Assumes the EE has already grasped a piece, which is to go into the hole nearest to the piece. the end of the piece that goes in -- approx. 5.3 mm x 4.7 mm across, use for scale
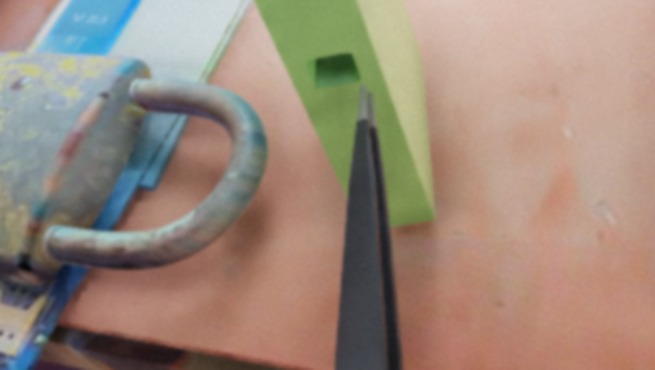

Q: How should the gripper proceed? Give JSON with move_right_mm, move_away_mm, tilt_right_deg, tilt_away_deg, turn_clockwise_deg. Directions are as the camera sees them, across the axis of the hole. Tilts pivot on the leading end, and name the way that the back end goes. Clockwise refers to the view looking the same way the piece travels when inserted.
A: {"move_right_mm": -4.9, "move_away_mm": -2.7, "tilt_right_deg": 1, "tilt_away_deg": -1, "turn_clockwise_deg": 19}

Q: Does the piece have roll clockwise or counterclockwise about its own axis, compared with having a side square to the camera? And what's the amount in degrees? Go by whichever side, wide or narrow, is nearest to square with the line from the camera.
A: counterclockwise, 33°
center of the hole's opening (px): [333, 71]
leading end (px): [366, 89]
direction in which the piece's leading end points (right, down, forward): [-0.01, -0.81, 0.59]
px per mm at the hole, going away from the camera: 4.5
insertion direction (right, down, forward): [-0.04, -0.79, 0.61]
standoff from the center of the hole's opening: 1 mm
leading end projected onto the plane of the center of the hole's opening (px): [366, 82]
